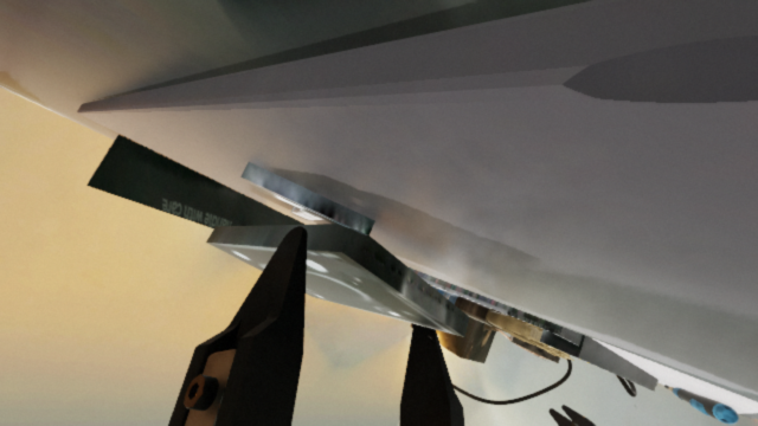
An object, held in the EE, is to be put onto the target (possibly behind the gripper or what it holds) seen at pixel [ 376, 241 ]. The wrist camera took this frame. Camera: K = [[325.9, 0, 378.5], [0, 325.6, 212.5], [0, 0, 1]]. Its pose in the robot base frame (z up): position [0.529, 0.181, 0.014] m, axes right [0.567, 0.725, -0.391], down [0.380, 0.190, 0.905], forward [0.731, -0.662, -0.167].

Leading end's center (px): (329, 266)
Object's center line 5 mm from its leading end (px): (324, 277)
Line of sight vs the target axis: 85 degrees
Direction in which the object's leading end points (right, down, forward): [0.34, -0.85, 0.40]
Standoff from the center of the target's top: 16.7 mm
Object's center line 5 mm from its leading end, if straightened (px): (324, 277)
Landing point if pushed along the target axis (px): (346, 228)

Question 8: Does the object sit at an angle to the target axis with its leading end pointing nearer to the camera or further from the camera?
Further

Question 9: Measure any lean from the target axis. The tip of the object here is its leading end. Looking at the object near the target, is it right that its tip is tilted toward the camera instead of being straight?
No

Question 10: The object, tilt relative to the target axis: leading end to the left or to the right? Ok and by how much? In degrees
1 degree left

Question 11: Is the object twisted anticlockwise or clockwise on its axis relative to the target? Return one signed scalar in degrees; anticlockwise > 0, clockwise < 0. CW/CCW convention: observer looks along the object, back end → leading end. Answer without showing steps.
4

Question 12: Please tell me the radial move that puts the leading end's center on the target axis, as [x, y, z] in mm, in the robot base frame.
[8.5, 10.9, 0.0]

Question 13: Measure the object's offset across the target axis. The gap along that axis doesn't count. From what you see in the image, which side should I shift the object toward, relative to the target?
The right

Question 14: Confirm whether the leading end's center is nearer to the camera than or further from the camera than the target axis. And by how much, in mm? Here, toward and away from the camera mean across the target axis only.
Can't tell exactly from this view: somewhere between 6.0 mm nearer and 14.0 mm further. I'd look again from closer, or from another side.

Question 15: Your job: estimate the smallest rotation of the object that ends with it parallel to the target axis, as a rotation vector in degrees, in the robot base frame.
[10, 9, 0]

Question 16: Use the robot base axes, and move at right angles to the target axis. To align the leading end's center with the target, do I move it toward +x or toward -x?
+x
